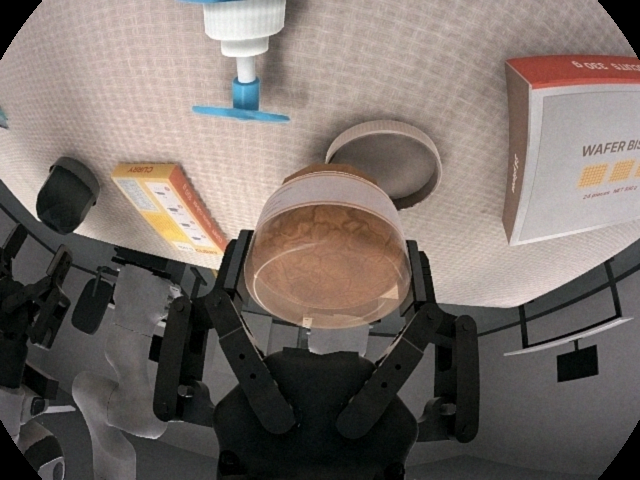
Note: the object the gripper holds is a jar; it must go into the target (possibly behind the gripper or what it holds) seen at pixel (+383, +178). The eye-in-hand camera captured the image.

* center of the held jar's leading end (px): (330, 214)
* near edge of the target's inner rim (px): (388, 133)
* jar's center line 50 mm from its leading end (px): (327, 276)
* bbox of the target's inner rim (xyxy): [328, 133, 438, 211]
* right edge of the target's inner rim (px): (437, 181)
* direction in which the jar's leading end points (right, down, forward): [0.06, -0.70, 0.71]
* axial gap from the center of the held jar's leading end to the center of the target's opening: 28.3 mm
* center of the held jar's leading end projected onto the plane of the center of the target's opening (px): (333, 182)
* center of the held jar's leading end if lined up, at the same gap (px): (385, 211)
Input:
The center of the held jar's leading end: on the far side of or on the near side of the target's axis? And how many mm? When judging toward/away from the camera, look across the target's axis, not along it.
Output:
far side, 5.3 mm
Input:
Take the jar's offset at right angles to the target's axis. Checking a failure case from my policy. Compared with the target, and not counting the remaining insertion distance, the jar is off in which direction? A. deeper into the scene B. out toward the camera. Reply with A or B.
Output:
A
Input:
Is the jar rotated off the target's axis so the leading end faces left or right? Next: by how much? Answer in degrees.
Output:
left, 4°
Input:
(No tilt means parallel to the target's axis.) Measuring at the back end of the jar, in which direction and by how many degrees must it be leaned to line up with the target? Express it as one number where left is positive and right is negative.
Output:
+4°
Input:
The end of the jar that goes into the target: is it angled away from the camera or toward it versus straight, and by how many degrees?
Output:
Away from the camera, 15°
